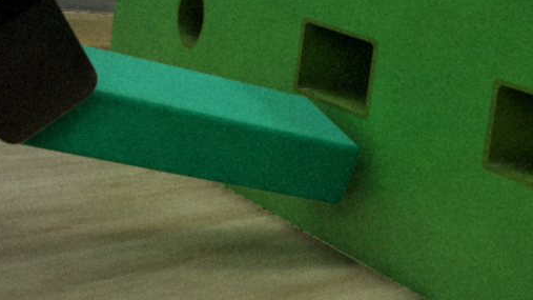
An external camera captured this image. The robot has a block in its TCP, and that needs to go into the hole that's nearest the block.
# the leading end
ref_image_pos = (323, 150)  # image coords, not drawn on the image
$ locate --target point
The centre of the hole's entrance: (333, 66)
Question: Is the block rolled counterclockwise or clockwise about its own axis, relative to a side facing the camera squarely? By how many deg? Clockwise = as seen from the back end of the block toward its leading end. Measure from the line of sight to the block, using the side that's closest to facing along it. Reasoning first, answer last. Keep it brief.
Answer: Across its leading end, its midline runs from (312, 178) to (335, 121)
Square to the camera, that would run from (317, 181) to (330, 119)
So it's rolled about 18° clockwise
Answer: Clockwise, 18 degrees

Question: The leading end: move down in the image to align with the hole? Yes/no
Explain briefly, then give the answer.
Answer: Leading end at (323, 150), hole at (333, 66)
Gap along the axis ≈ 3.6 mm
Pushed straight in, it lands at (338, 150)
Its miss has a component of 83.7 px down in the image
Scale that way ≈ 4.48 px/mm
Offset = 83.7 / 4.48 = 18.7 mm
Answer: No

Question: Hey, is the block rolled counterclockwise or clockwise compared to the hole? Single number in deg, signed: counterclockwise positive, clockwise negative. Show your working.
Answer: Across its leading end, its midline runs from (312, 178) to (335, 121)
Matched to the hole, that would run from (315, 181) to (332, 119)
So it's rolled about 12° clockwise
Answer: -12

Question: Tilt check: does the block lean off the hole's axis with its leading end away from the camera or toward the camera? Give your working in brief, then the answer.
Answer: If it were straight, the block would be seen about 60° from end-on
It's seen about 59° from end-on
Its back end leans 60 - 59 = 1° toward the camera, so its leading end points away from the camera
Answer: Away

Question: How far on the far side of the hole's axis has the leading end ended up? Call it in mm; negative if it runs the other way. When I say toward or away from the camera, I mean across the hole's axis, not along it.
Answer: -3.4

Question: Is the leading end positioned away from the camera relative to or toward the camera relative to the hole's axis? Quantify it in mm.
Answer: Toward, 3.4 mm
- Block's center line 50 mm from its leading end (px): (119, 106)
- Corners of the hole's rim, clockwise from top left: (305, 21), (373, 43), (364, 115), (296, 88)
